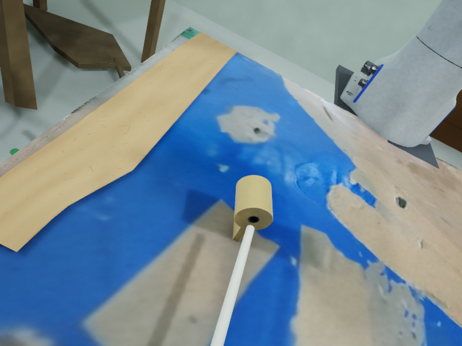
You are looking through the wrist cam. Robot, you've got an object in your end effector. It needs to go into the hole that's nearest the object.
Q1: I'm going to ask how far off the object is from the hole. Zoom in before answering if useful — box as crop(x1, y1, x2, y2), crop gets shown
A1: crop(200, 180, 300, 280)
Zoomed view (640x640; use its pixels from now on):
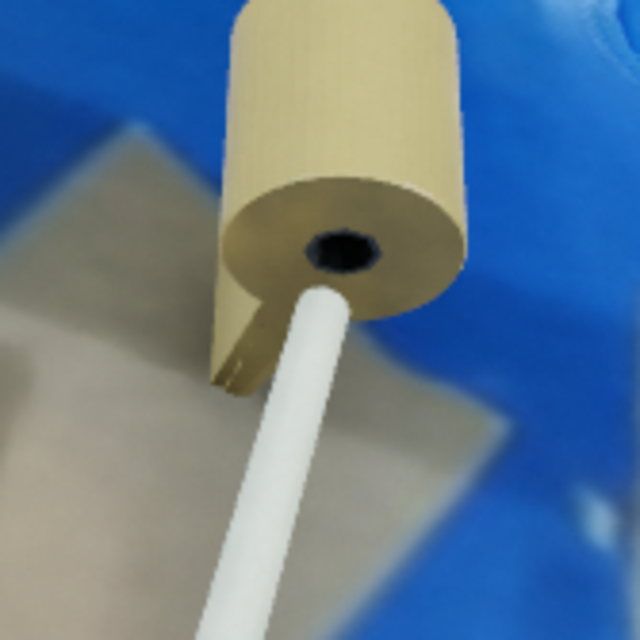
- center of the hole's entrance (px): (343,252)
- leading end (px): (325,299)
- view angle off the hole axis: 54.0°
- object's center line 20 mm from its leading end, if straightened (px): (324,442)
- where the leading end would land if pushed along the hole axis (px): (326,252)
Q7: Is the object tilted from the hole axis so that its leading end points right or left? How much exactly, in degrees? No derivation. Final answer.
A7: 12.1° right
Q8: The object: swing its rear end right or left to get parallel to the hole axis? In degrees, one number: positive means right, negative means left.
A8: 12.1
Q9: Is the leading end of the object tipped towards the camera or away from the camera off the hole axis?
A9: away
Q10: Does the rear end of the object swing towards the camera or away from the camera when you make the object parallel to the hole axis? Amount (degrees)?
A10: 5.0° away
